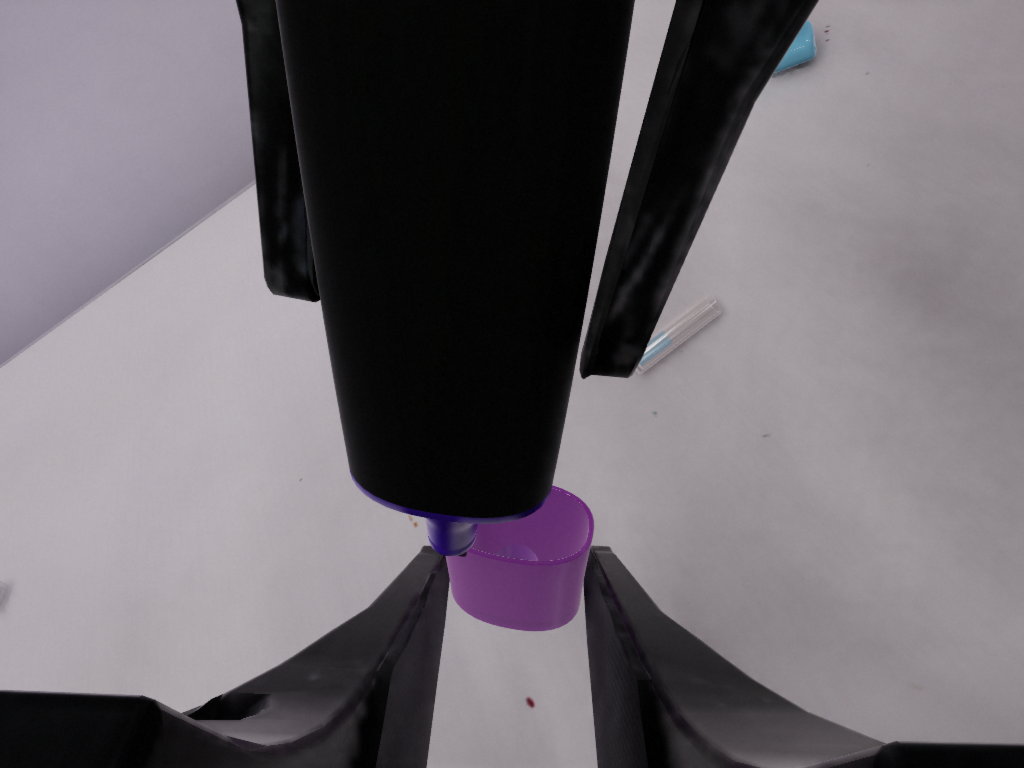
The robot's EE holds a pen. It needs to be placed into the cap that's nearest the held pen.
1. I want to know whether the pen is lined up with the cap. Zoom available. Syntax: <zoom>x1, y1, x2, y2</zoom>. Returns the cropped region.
<zoom>170, 228, 710, 768</zoom>
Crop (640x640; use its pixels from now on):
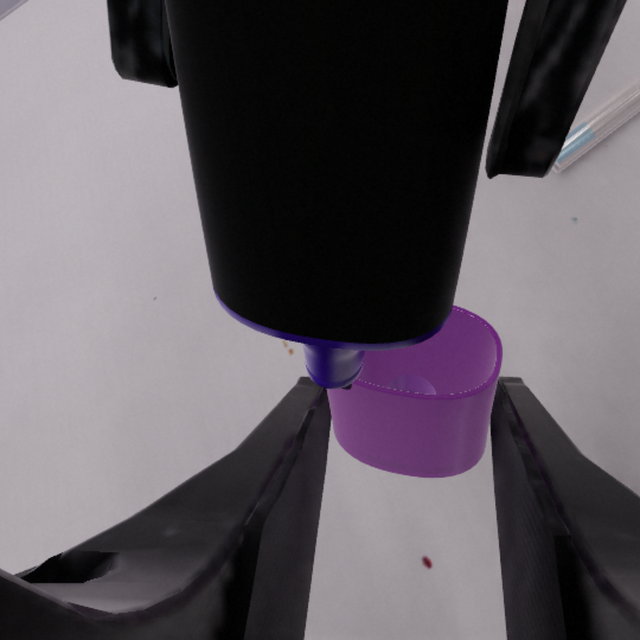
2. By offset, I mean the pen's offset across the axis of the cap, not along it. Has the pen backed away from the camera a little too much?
No
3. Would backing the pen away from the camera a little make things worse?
No
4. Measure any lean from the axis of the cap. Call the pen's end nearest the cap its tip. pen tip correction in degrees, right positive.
4
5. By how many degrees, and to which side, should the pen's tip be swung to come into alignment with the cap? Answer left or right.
4 degrees, right
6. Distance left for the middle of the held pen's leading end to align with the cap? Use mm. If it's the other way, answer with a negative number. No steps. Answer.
-11
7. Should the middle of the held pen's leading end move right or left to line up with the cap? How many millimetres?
Right, 11 mm
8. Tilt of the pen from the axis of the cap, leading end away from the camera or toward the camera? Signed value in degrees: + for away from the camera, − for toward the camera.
1
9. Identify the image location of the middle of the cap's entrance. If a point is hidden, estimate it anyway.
[409, 343]
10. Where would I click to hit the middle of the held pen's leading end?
[335, 384]
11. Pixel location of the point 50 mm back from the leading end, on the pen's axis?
[336, 141]
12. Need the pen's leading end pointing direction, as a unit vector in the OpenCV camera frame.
[-0.07, 0.63, 0.77]
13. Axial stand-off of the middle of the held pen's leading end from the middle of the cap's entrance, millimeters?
2 mm
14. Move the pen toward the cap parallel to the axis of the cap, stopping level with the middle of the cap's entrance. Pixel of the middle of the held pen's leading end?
[336, 391]
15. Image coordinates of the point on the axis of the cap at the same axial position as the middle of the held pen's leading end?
[409, 336]
